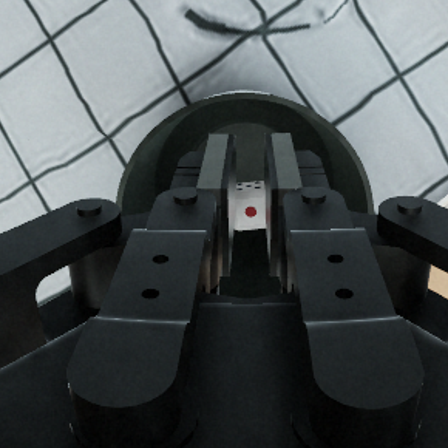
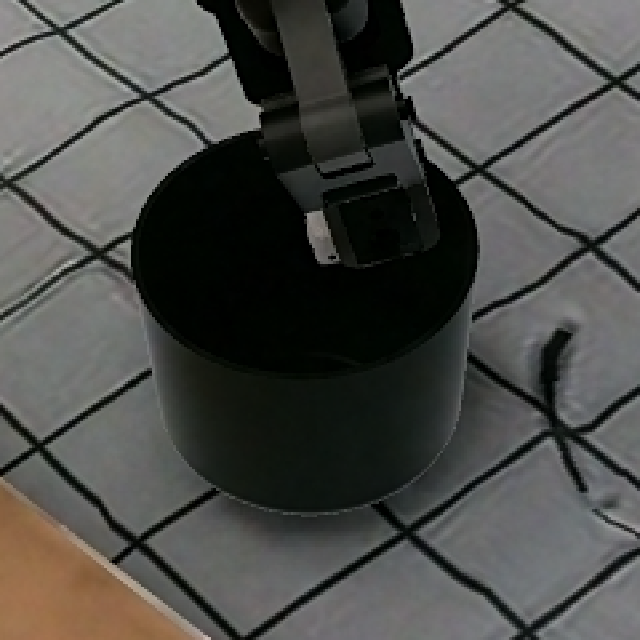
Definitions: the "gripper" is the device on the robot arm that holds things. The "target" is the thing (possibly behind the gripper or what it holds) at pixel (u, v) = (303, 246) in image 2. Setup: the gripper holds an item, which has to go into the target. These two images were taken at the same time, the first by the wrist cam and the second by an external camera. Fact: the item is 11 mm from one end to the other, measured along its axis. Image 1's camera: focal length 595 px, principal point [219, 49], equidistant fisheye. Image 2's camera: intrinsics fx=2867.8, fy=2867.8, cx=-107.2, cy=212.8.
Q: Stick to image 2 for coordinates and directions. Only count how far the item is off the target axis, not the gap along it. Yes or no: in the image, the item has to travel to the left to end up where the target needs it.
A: Yes
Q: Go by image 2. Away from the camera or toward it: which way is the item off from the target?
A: toward
